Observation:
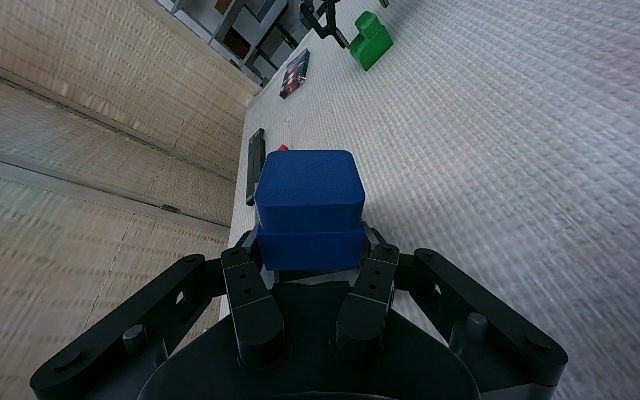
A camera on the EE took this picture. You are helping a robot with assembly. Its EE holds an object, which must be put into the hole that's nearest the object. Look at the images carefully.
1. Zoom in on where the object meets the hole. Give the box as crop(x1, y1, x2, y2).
crop(240, 120, 420, 300)
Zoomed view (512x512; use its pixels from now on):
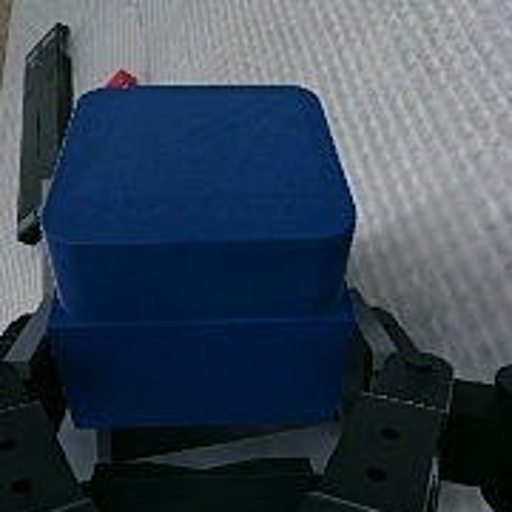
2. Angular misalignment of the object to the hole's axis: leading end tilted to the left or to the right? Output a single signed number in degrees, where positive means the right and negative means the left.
0
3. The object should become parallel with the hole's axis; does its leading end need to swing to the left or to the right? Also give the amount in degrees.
0°
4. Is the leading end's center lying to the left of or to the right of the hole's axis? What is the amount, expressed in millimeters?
0 mm
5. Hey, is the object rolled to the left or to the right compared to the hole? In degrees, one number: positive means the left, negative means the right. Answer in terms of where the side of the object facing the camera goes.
9
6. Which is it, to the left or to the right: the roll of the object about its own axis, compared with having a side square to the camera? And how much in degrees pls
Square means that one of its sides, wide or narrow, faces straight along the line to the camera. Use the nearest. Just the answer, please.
1° left
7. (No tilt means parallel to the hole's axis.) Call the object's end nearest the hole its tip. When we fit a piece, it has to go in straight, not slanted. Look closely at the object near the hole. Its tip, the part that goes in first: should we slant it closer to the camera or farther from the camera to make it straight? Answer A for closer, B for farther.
B
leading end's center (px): [203, 325]
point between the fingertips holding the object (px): [204, 327]
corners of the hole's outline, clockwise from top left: [87, 265], [281, 238], [341, 421], [98, 466]
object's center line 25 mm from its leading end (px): [202, 260]
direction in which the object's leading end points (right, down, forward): [-0.01, 0.76, 0.65]
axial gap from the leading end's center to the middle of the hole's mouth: 8 mm
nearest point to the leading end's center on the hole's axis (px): [202, 322]
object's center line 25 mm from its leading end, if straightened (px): [202, 272]
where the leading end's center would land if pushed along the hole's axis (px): [204, 339]
